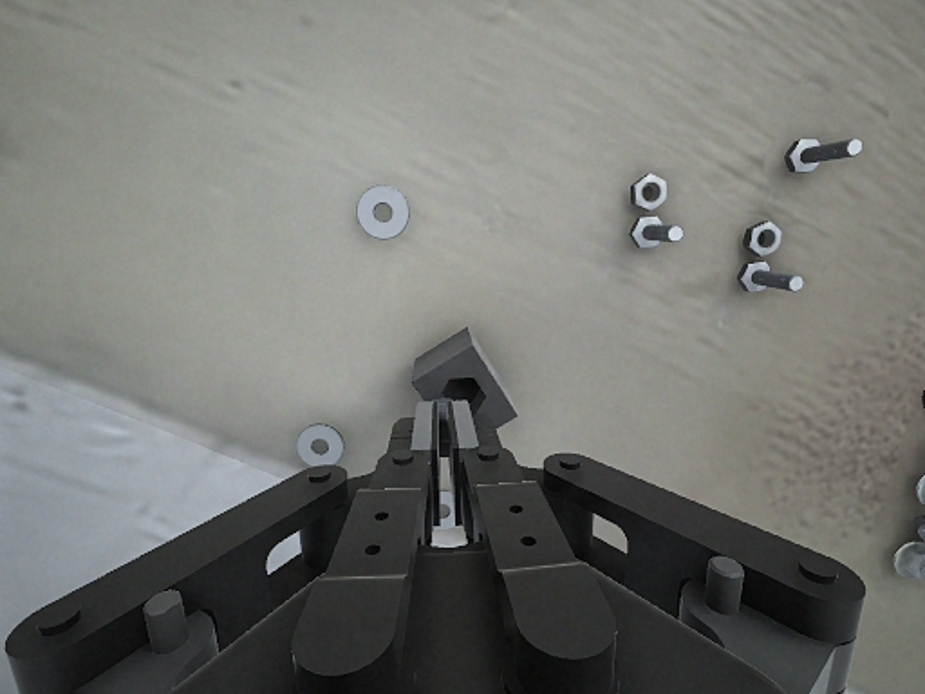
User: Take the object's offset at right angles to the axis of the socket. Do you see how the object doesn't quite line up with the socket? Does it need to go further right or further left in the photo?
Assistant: It needs to go further right.

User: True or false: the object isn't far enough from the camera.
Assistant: False
